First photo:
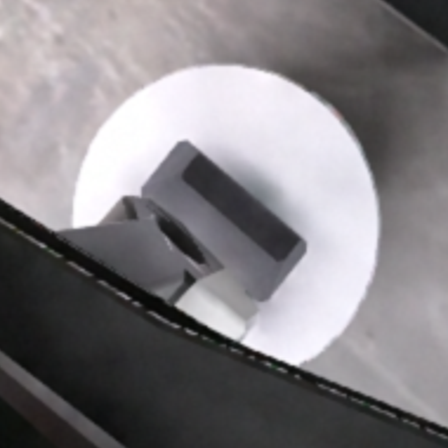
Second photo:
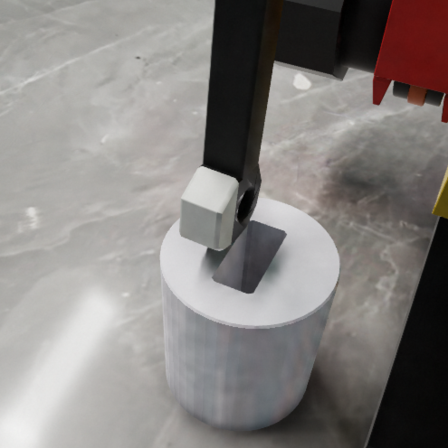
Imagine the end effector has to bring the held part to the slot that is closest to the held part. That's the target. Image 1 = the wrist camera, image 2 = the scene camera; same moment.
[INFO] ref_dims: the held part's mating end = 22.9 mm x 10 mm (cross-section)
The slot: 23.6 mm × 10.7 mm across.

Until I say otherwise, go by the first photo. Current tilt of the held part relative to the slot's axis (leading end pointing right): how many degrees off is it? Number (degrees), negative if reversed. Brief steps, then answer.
Leading end at (183, 274)
10 mm back along its center line: (164, 282)
If it were straight, that would be at (170, 287)
The difference has a component of 6.2 px left
At about 7.74 px/mm, that's 6.2 / 7.74 = 0.8 mm
Its back end leans asin(0.8 / 10) = 5° that way, so its leading end points right
Answer: 5
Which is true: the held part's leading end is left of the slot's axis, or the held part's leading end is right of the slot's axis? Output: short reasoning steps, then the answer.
Leading end at (183, 274), slot at (222, 219)
Gap along the axis ≈ 4.2 mm
Pushed straight in, it lands at (188, 269)
Its miss has a component of 34.1 px left
Scale that way ≈ 6.99 px/mm
Offset = 34.1 / 6.99 = 4.9 mm
Answer: Left
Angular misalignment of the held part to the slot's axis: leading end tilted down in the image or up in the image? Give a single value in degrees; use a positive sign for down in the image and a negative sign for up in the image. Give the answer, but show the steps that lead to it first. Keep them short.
Leading end at (183, 274)
10 mm back along its center line: (164, 282)
If it were straight, that would be at (170, 287)
The difference has a component of 5.5 px up in the image
At about 8.2 px/mm, that's 5.5 / 8.2 = 0.7 mm
Its back end leans asin(0.7 / 10) = 4° that way, so its leading end points down in the image
Answer: 4
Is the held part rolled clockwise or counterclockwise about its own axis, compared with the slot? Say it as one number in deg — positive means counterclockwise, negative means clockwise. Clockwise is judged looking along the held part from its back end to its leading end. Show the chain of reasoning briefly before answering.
Across its leading end, its midline runs from (147, 237) to (220, 313)
Matched to the slot, that would run from (145, 239) to (222, 311)
So it's rolled about 3° clockwise
Answer: -3
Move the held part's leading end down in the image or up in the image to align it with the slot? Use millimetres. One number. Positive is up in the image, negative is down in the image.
7.0
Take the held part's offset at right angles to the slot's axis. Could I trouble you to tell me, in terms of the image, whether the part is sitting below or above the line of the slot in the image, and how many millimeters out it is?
Below, 7.0 mm
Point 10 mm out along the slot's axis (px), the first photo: (212, 227)
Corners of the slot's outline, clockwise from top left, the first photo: (182, 135), (311, 245), (263, 306), (136, 193)
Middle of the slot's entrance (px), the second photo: (250, 255)
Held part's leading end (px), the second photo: (218, 232)
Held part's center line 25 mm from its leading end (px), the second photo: (229, 139)
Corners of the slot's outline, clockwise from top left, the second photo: (249, 218), (288, 232), (251, 295), (210, 279)
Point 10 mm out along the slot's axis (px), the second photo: (254, 224)
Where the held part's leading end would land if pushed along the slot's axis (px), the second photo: (218, 245)
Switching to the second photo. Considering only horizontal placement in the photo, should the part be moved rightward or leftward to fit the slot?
It should be moved rightward.
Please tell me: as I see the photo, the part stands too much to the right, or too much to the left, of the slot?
Too much to the left
